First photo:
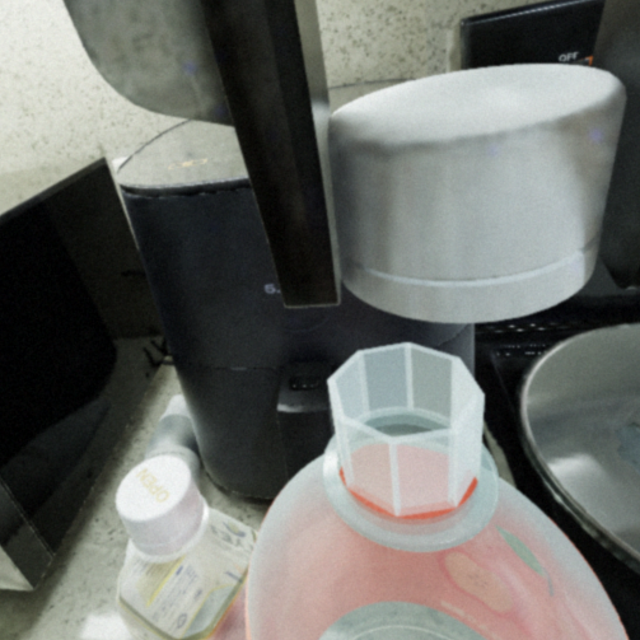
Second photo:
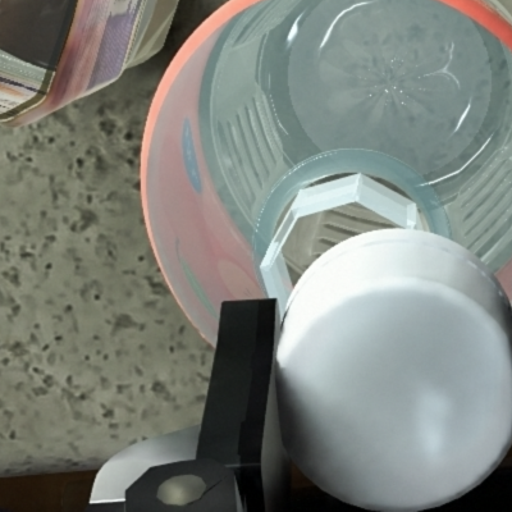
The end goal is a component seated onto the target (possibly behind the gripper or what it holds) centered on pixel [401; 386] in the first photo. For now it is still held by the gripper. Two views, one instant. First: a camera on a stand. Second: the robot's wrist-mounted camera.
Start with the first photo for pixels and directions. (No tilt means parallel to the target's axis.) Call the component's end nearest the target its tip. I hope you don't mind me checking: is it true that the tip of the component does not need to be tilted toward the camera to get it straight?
No
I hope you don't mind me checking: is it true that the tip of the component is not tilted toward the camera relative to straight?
Yes
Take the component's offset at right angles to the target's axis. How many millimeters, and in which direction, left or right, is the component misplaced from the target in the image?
8 mm, right
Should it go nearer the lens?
No
